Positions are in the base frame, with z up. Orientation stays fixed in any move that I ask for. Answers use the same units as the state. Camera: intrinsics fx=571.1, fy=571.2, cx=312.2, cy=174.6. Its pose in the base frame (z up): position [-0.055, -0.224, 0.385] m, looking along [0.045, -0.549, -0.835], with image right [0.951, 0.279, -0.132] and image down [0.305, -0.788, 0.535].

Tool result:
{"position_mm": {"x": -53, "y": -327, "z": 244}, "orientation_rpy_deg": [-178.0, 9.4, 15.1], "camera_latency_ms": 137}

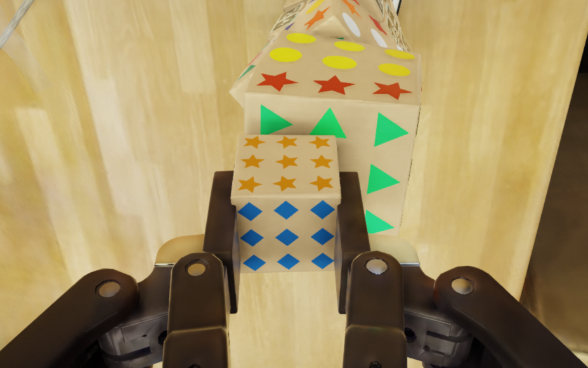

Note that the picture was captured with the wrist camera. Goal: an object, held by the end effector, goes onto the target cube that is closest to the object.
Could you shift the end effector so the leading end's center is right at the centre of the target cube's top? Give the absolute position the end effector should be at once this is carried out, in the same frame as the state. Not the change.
{"x": -41, "y": -328, "z": 238}
